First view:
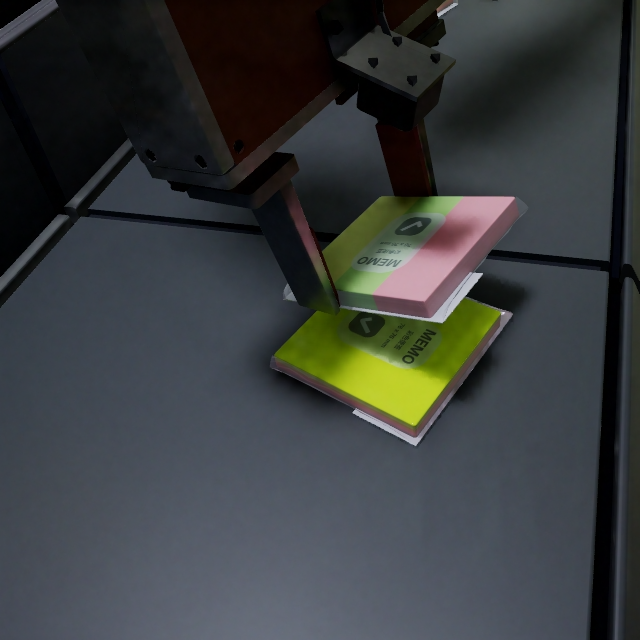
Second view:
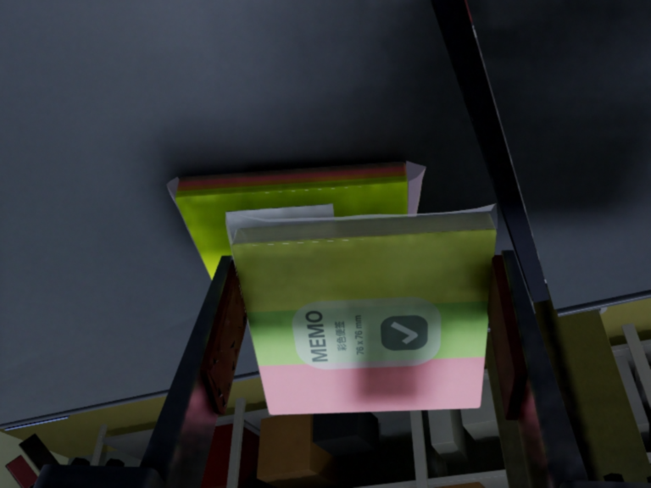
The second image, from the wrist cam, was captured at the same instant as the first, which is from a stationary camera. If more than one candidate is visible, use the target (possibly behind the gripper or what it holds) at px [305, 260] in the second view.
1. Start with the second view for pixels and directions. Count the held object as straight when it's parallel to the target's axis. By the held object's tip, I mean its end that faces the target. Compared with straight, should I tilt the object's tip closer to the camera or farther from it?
Closer to the camera.
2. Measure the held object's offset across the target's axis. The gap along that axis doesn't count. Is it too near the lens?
Yes
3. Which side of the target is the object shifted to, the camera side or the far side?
The camera side, 5.3 mm.
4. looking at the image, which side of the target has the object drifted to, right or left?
right
